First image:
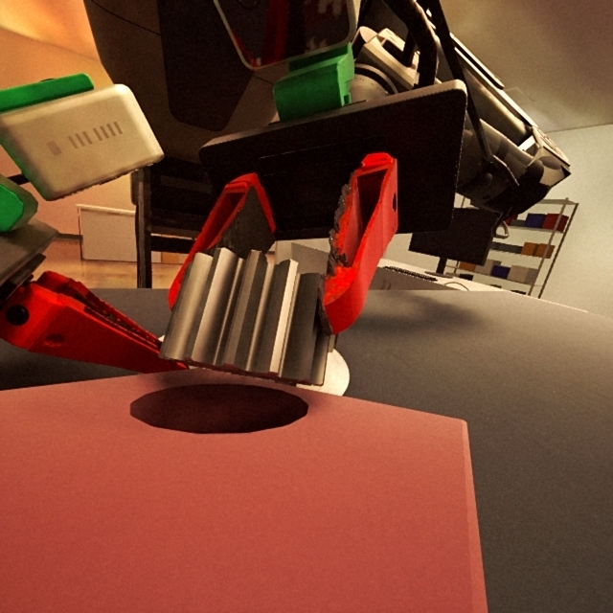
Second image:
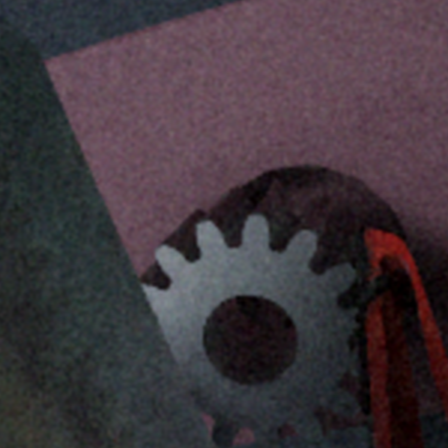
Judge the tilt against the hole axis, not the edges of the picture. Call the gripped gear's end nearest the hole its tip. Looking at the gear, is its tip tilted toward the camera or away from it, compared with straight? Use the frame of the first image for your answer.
toward

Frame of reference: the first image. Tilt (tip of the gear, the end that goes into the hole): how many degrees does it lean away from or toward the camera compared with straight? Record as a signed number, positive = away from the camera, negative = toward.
-12°

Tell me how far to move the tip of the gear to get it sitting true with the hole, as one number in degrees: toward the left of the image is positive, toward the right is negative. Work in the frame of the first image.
-8°

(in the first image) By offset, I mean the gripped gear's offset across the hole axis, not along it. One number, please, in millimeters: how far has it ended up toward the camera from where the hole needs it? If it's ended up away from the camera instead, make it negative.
+1.7 mm

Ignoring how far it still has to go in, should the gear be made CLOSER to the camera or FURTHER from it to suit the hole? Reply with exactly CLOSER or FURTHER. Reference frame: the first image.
FURTHER

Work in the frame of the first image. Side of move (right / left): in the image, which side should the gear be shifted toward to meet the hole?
Left
